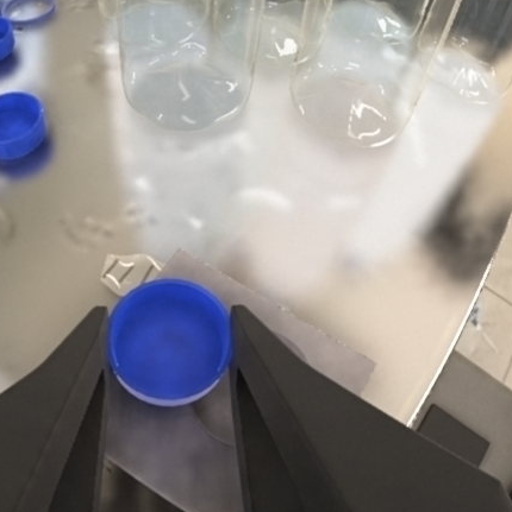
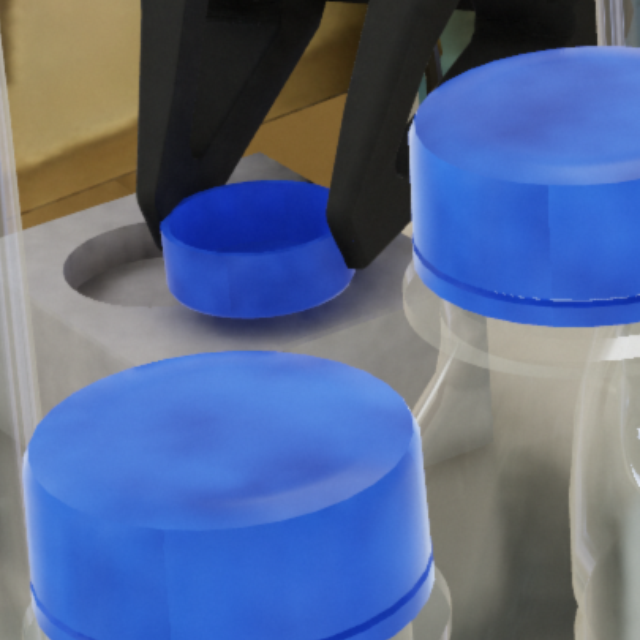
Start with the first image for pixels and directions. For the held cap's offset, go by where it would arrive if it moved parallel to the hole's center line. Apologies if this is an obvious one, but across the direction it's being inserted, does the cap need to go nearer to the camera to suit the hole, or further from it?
nearer

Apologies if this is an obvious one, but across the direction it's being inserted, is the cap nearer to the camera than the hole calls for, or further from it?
further

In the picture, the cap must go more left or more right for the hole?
More right
